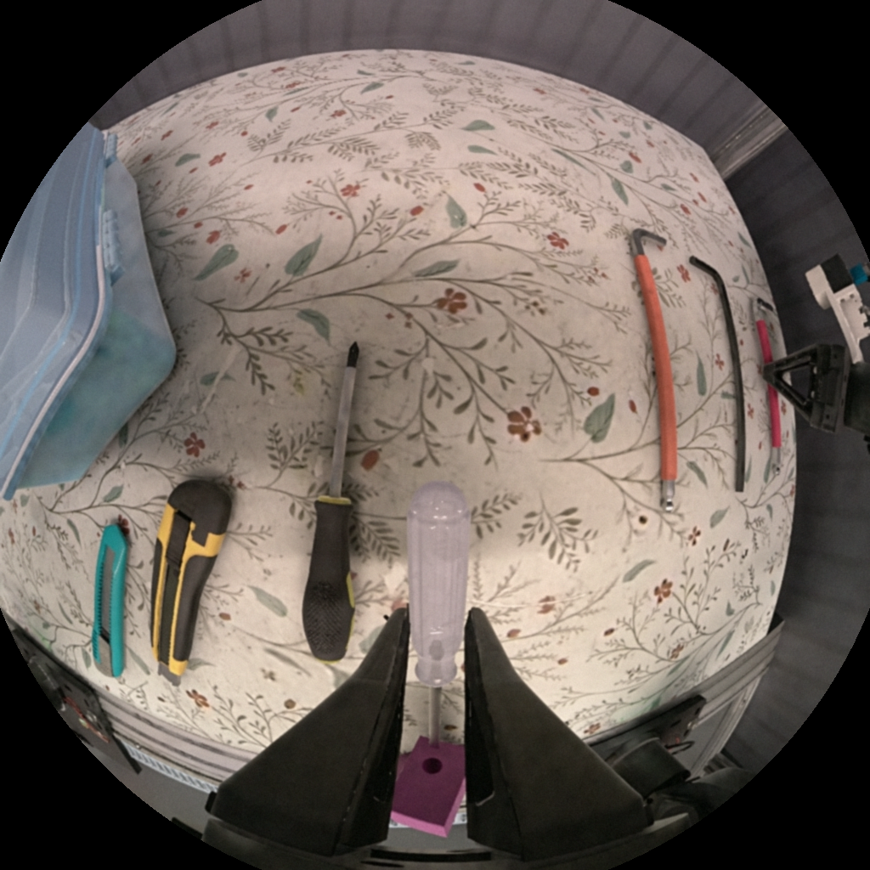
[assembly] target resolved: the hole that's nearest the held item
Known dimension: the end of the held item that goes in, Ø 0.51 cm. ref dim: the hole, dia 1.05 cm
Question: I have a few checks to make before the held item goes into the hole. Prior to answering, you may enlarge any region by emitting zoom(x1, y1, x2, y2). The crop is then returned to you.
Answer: zoom(380, 690, 480, 790)
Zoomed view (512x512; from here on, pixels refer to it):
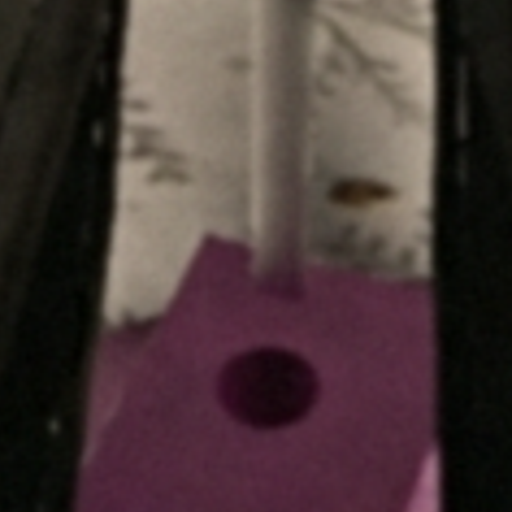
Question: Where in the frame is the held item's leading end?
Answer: (279, 295)
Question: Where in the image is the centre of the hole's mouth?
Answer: (267, 387)
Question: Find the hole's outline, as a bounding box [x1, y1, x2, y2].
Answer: [214, 346, 320, 429]
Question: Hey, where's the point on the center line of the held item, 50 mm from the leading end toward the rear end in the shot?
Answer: (283, 62)
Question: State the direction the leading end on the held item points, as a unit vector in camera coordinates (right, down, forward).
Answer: [-0.01, 0.98, 0.19]
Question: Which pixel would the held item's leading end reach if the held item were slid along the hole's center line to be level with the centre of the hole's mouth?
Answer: (284, 330)
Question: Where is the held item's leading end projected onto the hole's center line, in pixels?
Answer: (260, 354)
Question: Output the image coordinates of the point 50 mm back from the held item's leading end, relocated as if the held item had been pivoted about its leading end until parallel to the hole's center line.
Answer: (245, 72)
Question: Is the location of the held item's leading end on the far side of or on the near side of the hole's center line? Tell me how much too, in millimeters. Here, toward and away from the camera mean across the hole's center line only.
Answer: far side, 7 mm
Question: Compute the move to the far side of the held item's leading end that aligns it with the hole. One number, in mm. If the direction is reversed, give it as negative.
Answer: -7
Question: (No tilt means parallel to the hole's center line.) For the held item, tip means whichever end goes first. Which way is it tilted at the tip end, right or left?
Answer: left
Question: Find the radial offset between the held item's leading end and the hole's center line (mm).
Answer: 7 mm
